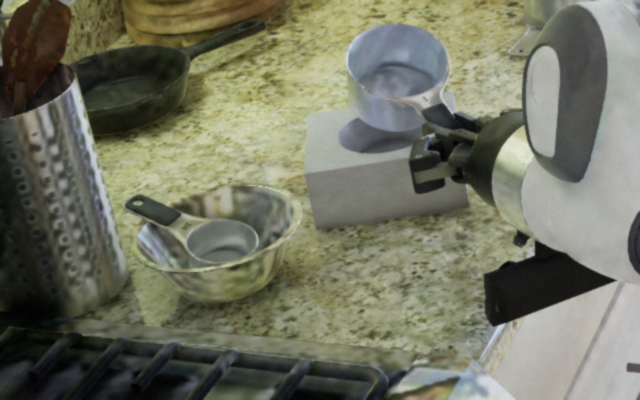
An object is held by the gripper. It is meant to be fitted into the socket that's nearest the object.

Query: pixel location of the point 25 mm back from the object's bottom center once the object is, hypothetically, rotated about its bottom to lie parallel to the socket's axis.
[390, 71]
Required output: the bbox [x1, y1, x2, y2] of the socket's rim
[337, 107, 435, 153]
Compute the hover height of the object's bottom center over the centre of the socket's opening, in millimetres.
21.9
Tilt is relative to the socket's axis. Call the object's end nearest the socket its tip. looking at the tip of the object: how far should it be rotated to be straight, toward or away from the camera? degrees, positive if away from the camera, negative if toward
-23°
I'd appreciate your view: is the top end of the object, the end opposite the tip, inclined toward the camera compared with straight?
Yes
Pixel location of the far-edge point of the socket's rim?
[382, 109]
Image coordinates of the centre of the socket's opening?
[386, 130]
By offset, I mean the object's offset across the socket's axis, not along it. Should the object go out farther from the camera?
No
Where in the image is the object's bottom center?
[394, 98]
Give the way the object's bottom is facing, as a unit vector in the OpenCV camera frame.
[-0.01, 0.64, 0.77]
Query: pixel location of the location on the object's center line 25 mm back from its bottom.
[396, 77]
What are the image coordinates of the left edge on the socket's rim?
[337, 139]
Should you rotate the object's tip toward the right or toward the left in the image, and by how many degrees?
Toward the right, 10°
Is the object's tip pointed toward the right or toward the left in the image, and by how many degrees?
Toward the left, 10°
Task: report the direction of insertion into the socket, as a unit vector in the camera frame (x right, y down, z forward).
[0.18, 0.87, 0.46]
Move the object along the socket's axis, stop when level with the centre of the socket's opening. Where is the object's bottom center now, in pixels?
[399, 120]
